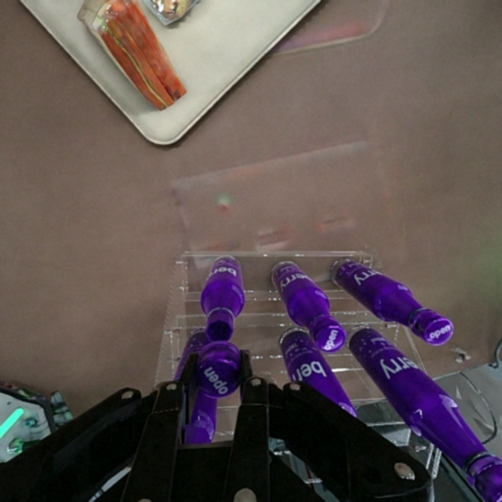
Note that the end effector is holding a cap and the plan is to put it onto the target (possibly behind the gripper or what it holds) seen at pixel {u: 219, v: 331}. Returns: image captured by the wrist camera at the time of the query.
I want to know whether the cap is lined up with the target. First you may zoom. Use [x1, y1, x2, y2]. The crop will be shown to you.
[150, 310, 270, 430]
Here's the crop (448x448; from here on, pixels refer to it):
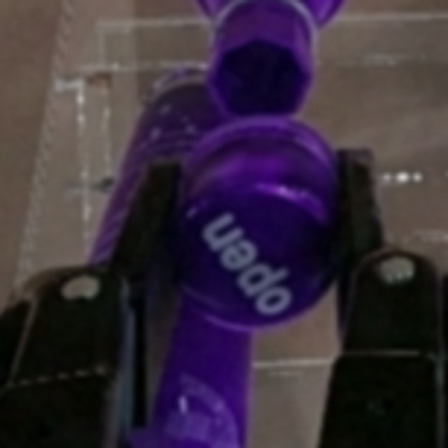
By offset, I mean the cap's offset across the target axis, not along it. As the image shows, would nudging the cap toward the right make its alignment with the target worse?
Yes
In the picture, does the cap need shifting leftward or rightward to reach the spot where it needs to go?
It needs shifting leftward.
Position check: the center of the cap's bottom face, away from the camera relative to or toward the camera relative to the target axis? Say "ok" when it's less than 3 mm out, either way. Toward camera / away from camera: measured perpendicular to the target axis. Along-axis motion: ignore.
toward
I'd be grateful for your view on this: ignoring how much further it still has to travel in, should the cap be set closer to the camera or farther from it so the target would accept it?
farther
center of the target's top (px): (259, 80)
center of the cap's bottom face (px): (262, 189)
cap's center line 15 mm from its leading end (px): (255, 249)
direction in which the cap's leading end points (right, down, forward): [-0.07, -0.19, 0.98]
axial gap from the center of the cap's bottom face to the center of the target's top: 41.4 mm
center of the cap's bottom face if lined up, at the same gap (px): (246, 208)
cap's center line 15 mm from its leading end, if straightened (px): (256, 251)
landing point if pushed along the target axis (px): (272, 65)
